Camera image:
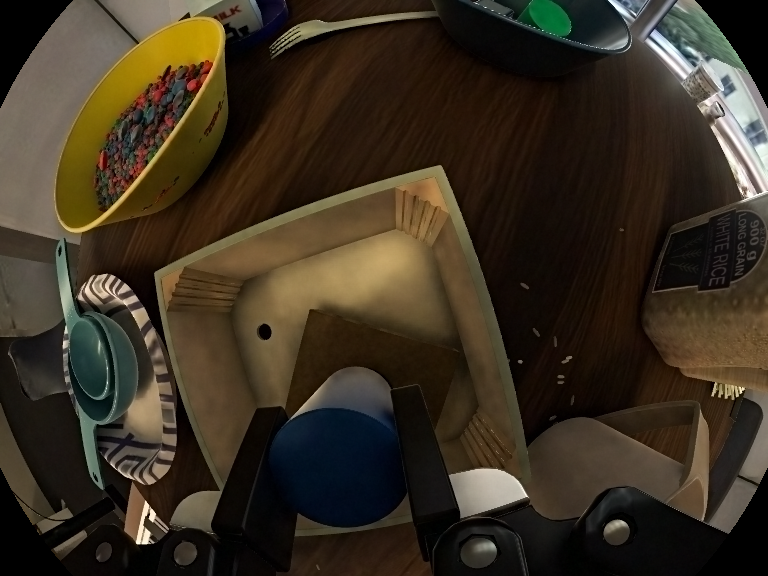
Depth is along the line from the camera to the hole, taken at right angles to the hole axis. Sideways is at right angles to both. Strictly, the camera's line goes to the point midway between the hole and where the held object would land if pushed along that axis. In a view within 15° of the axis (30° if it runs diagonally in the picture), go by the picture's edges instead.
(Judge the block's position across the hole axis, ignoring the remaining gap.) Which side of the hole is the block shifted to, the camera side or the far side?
The camera side, 6.1 mm.
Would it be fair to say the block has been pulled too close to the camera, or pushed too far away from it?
pulled
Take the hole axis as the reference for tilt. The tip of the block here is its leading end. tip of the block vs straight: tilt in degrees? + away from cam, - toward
+4.3°
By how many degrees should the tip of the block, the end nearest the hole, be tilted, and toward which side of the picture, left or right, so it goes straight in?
2.6° to the right
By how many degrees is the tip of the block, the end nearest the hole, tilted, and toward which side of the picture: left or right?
2.6° to the left
